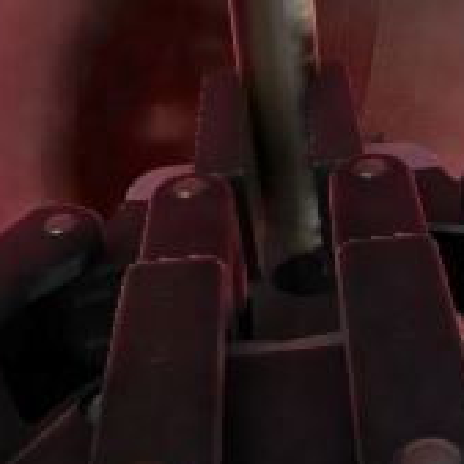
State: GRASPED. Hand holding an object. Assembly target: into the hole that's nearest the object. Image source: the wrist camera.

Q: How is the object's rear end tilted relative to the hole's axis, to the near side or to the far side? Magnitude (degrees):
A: near side, 4 degrees
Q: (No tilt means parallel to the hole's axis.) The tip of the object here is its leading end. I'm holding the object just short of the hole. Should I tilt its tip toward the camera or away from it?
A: Toward the camera.
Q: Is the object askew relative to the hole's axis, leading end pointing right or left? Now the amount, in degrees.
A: right, 2 degrees
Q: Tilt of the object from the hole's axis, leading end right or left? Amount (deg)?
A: right, 2 degrees
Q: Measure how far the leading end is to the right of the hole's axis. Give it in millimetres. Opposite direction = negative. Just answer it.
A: -1.8
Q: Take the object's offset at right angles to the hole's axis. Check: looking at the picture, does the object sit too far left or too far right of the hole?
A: Too far left
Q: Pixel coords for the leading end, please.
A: (299, 244)
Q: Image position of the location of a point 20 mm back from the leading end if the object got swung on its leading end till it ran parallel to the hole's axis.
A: (291, 153)
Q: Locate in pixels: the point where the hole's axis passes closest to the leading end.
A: (309, 247)
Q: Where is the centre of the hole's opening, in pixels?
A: (311, 274)
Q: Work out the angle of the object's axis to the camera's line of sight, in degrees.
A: 58 degrees
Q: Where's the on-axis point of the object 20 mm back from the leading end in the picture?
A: (289, 156)
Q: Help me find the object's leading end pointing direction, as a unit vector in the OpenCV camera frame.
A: [0.09, 0.93, 0.37]
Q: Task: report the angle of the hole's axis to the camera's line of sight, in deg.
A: 60 degrees
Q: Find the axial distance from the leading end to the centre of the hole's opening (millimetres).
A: 6.2 mm
